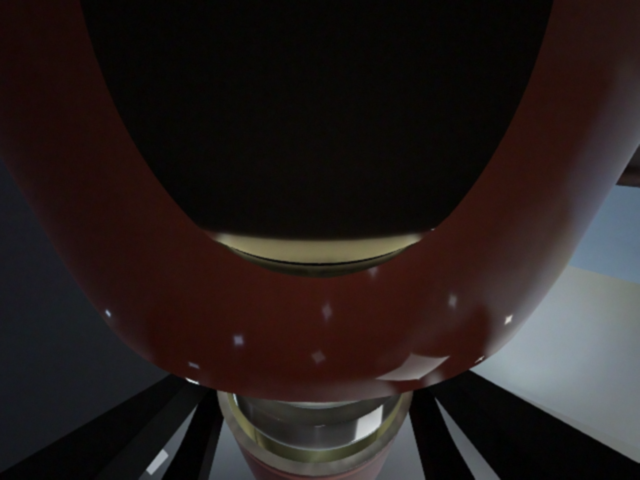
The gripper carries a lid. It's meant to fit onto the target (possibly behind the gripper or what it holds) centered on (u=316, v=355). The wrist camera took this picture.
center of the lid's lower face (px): x=315, y=355
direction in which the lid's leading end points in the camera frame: [0.01, -0.81, -0.59]
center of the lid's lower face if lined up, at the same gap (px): x=316, y=372
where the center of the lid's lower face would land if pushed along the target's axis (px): x=315, y=337
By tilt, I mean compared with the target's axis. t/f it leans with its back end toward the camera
false
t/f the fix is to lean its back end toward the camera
true
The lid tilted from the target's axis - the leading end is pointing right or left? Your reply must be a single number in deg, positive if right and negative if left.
-1
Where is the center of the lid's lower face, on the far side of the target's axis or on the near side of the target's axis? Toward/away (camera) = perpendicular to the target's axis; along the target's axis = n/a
far side
